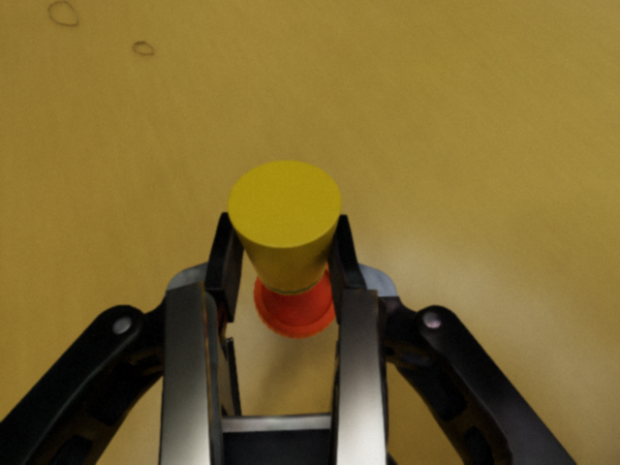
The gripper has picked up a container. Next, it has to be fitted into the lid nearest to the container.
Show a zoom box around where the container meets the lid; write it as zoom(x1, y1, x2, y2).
zoom(170, 160, 400, 390)
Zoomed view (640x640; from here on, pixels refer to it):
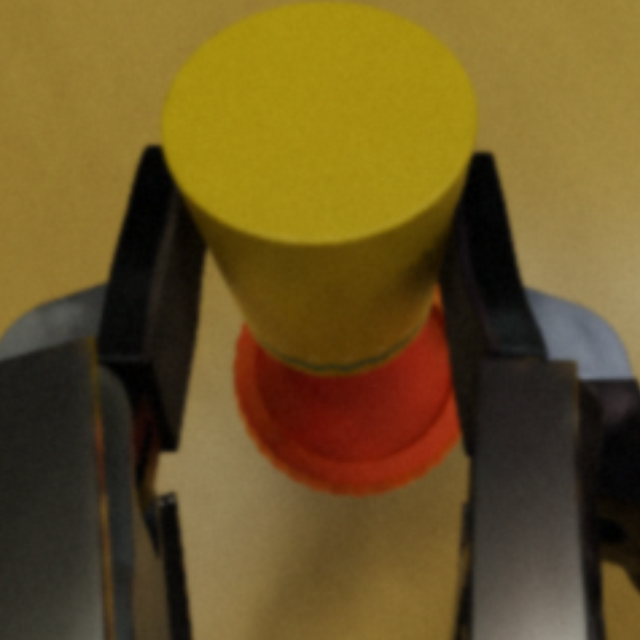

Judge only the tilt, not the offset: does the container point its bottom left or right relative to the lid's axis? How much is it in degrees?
0 degrees
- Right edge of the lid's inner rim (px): (454, 350)
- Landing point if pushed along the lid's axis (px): (340, 325)
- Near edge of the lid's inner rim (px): (363, 460)
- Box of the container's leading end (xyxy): [241, 208, 433, 378]
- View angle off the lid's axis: 17 degrees

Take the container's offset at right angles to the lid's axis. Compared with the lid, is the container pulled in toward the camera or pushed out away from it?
Pushed out

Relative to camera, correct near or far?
Near
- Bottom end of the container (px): (337, 287)
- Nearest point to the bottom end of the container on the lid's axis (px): (354, 324)
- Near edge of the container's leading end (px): (342, 378)
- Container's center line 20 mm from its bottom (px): (331, 227)
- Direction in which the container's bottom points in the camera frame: [0.00, 0.57, 0.82]
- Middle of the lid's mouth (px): (356, 358)

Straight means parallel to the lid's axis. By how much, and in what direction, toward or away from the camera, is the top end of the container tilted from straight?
7° away from the camera

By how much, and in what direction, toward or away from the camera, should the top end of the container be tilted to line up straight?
7° toward the camera
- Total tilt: 7 degrees
